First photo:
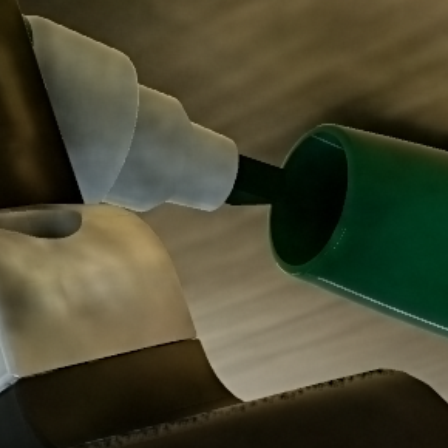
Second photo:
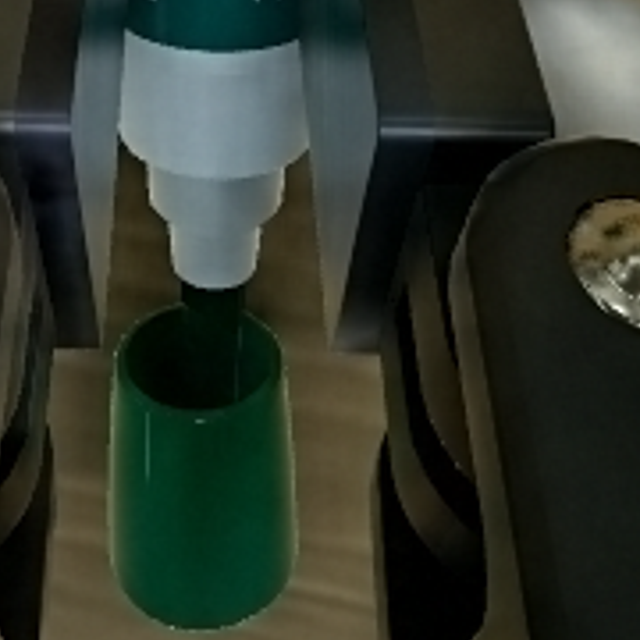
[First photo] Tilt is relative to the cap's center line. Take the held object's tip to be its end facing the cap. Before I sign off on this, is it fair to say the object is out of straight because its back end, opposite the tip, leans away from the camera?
No
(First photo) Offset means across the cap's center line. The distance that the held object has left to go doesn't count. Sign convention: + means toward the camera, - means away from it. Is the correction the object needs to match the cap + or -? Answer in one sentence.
The correction is -.
